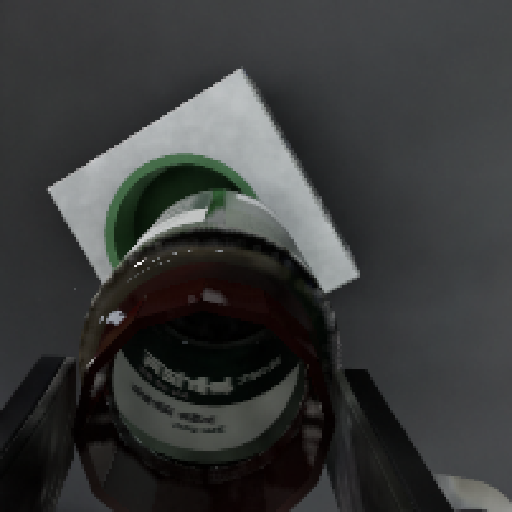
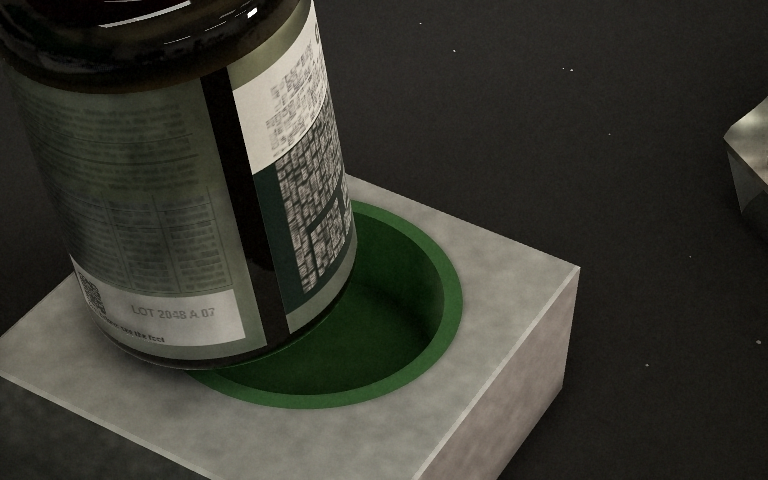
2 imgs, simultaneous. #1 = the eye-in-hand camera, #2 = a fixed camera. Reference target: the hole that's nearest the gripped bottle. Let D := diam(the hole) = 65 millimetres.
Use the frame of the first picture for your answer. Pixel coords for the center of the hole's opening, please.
(185, 238)

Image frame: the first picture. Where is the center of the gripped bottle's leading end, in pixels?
(219, 263)

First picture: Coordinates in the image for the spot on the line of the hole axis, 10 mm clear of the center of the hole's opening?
(178, 243)

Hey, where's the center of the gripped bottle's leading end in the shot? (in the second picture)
(223, 274)

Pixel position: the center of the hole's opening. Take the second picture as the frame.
(304, 294)

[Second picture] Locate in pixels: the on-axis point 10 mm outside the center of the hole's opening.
(305, 262)

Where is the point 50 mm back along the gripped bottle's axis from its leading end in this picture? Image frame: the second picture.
(179, 109)

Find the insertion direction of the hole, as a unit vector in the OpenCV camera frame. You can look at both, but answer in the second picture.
[-0.04, 0.76, 0.65]

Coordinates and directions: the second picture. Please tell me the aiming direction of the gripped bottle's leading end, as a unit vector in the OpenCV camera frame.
[0.12, 0.71, 0.69]

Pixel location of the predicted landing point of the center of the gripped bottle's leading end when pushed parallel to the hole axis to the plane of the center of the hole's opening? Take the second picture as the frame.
(224, 291)

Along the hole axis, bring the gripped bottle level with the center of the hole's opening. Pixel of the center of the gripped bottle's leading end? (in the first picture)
(222, 260)

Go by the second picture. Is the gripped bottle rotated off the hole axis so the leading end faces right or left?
Right

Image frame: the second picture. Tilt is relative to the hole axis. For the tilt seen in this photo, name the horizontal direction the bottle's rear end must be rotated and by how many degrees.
Right, 9°

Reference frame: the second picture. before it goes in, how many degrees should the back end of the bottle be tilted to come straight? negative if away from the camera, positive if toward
-3°

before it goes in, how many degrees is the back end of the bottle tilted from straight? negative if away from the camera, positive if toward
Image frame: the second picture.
+3°

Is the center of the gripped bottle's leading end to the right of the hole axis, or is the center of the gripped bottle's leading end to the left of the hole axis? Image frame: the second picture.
Left

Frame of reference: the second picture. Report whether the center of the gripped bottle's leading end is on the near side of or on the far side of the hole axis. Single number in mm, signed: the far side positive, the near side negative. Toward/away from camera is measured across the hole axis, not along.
1.2

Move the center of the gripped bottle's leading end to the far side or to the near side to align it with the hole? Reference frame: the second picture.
Near side

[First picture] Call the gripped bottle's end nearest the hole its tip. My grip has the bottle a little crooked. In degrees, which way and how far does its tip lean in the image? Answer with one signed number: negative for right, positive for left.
10°

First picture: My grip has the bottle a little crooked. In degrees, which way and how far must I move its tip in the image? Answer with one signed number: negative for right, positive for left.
-10°
